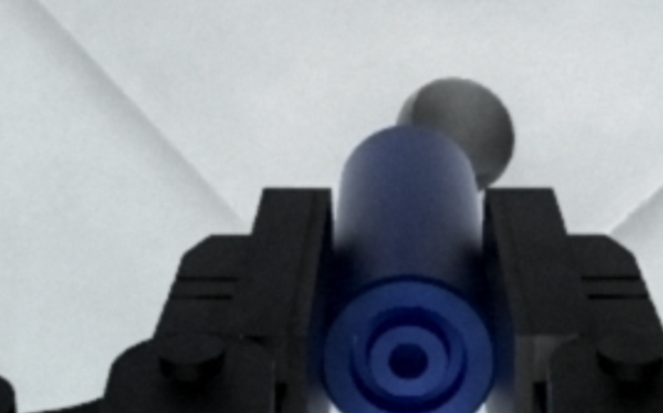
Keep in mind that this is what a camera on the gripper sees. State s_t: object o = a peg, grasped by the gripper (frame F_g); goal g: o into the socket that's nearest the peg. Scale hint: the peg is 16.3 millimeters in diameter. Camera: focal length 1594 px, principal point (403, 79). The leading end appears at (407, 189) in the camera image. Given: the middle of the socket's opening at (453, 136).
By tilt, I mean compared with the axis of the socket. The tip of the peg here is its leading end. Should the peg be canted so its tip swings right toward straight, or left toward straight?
Right
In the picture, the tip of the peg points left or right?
left
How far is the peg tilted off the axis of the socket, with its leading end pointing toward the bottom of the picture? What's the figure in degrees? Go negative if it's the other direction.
-6
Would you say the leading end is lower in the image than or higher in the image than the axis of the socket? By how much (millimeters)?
0.1 mm lower
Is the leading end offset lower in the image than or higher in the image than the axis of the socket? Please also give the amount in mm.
0.1 mm lower
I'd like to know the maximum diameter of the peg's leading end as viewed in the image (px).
136
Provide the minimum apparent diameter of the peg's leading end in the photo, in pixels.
128
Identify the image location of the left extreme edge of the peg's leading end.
(339, 190)
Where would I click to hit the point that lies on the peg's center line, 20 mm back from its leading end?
(407, 248)
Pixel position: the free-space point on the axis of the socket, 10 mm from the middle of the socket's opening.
(442, 150)
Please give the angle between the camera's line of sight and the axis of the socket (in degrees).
14
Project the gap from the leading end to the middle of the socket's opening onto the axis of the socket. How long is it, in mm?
Can't tell exactly from nearly end-on: about 19 to 42 mm. A look from the side would help.
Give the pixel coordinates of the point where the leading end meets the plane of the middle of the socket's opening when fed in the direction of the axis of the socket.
(450, 137)
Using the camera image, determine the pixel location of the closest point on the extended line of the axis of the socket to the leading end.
(411, 188)
